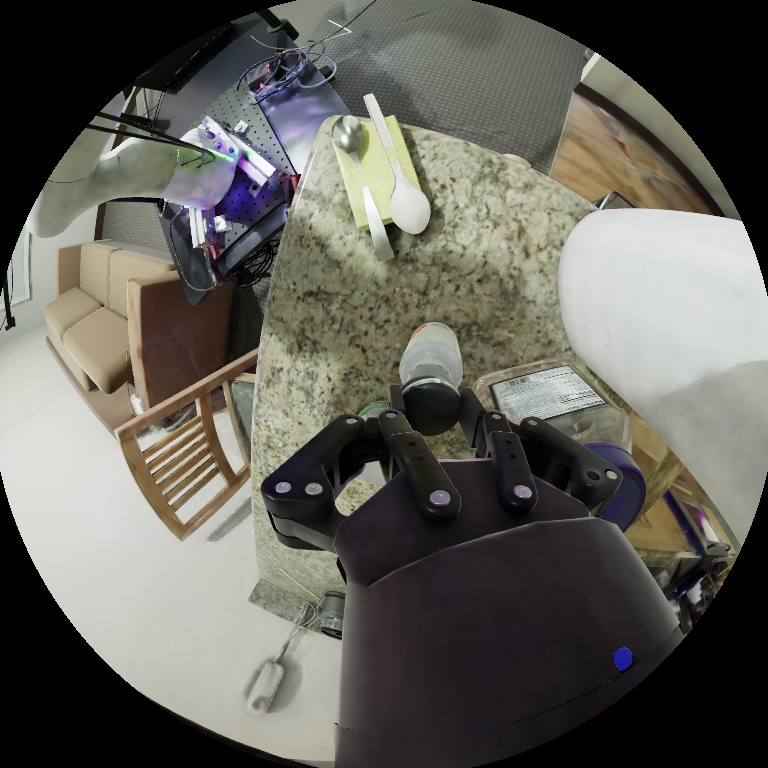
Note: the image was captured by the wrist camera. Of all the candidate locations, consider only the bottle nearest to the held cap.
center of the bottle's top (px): (429, 383)
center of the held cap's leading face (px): (428, 399)
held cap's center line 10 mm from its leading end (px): (429, 409)
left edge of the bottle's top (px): (406, 381)
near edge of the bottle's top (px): (431, 362)
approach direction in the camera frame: [0.20, -0.40, 0.89]
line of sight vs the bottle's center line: 24°
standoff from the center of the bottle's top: 18.5 mm
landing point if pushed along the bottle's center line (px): (429, 387)

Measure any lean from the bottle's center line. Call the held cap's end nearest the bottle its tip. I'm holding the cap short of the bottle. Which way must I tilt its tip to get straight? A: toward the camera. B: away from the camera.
B

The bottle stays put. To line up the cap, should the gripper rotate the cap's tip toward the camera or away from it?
Rotate the tip 9° away from the camera.

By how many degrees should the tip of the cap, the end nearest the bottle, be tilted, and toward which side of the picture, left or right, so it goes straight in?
11° to the right

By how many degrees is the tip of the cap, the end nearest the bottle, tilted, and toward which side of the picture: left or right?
11° to the left

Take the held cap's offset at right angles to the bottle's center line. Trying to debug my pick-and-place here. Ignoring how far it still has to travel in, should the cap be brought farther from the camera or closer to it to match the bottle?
Closer

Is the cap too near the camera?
No
